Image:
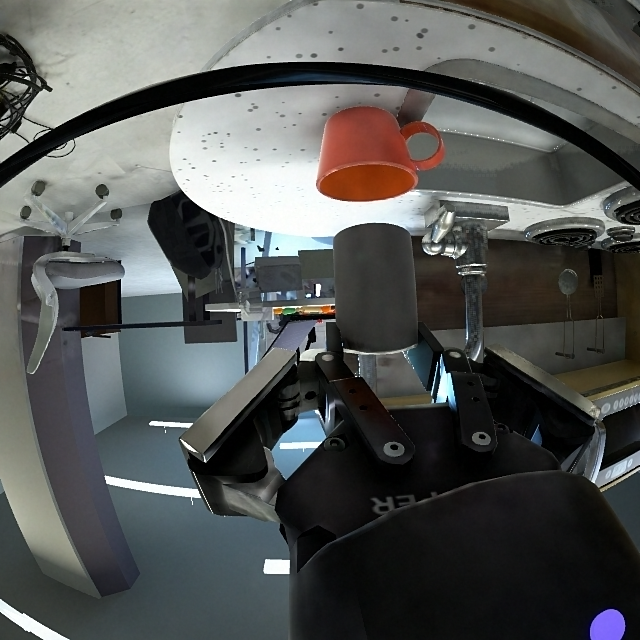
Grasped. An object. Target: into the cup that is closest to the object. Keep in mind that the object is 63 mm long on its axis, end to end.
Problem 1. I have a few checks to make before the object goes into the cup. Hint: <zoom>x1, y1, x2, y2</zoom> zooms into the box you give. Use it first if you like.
<zoom>170, 50, 500, 380</zoom>
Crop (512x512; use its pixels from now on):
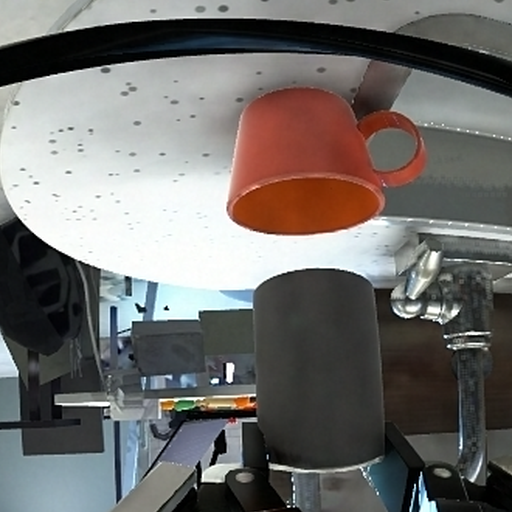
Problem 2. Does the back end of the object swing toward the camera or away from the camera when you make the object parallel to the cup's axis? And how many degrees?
Away, 10°
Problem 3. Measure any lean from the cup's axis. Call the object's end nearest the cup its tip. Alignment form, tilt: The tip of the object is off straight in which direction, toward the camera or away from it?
The tip is off straight by 10° away from the camera.
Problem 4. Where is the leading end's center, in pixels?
(313,293)
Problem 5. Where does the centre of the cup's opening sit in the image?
(306,210)
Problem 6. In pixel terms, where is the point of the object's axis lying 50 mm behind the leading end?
(321,433)
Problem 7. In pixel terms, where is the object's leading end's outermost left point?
(253,297)
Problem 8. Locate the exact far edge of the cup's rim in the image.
(308,234)
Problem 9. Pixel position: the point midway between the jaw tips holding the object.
(316,441)
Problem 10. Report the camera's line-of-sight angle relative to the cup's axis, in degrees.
67°
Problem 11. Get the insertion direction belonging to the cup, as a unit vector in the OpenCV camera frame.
[-0.04, -1.00, -0.02]
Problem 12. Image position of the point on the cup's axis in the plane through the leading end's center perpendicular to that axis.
(312,292)
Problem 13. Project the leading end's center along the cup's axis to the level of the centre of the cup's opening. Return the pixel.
(306,210)
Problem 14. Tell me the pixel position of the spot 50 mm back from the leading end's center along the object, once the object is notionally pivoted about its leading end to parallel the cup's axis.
(320,434)
